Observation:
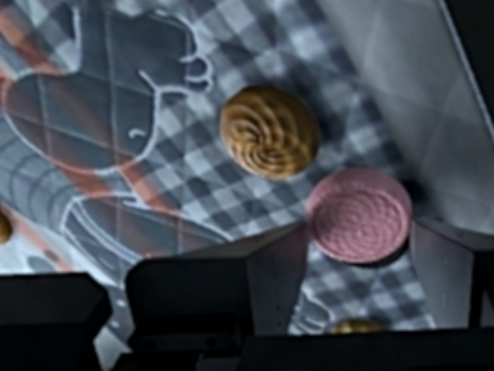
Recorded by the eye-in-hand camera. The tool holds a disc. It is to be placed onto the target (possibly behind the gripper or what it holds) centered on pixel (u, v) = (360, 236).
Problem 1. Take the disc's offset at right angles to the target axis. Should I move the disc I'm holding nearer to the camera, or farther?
I should move it farther.
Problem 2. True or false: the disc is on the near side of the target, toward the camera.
True
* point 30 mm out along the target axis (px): (341, 287)
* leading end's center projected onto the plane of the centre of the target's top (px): (363, 197)
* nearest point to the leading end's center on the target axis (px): (356, 248)
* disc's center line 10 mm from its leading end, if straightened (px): (352, 225)
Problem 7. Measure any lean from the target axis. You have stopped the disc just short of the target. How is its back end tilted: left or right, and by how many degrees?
Right, 14°
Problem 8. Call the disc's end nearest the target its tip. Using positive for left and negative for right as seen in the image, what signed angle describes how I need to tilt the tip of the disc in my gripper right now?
-14°
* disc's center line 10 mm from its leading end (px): (359, 225)
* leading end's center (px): (358, 208)
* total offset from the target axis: 20.9 mm
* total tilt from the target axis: 14°
